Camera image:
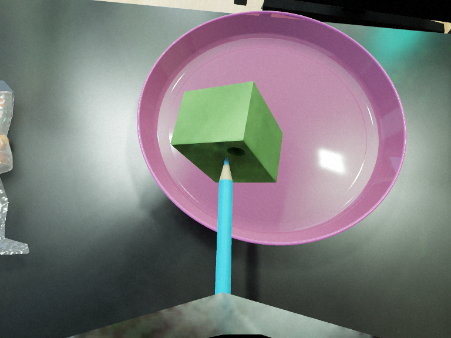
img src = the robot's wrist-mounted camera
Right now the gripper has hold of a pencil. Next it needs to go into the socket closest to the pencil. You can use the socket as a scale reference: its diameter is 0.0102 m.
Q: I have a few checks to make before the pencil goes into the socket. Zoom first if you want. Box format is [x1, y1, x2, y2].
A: [180, 130, 280, 230]
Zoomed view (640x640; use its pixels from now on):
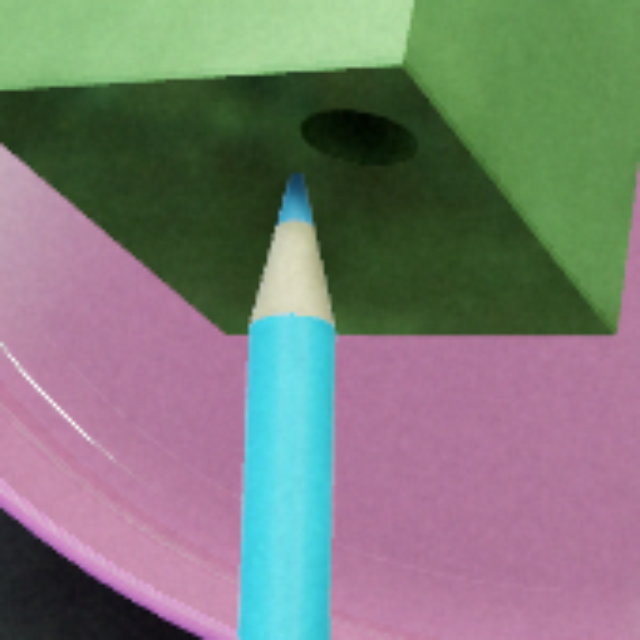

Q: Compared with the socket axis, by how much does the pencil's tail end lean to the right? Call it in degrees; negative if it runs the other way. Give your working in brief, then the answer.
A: Leading end at x=296, y=172
30 mm back along its center line: x=287, y=510
If it were straight, that would be at x=231, y=506
The difference has a component of 55.5 px to the right
At about 12.42 px/mm, that's 55.5 / 12.42 = 4.5 mm
Its tail end leans asin(4.5 / 30) = 9° that way, so its leading end points to the left
Answer: +9

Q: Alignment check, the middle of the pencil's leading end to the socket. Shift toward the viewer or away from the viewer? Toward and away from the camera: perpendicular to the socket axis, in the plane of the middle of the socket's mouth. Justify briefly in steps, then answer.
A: Leading end at x=296, y=172, socket at x=359, y=138
Gap along the axis ≈ 2.1 mm
Pushed straight in, it lands at x=301, y=150
Its miss has a component of 22.9 px away from the viewer
Scale that way ≈ 4.97 px/mm
Offset = 22.9 / 4.97 = 4.6 mm
Answer: toward

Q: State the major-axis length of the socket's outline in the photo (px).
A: 121

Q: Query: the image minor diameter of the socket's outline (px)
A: 52

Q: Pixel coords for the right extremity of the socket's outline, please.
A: x=418, y=149

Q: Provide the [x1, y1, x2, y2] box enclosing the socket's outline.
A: [299, 110, 418, 165]

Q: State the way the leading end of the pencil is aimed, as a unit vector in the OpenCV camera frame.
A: [0.03, -0.92, 0.40]

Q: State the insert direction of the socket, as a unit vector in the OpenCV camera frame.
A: [0.18, -0.91, 0.38]
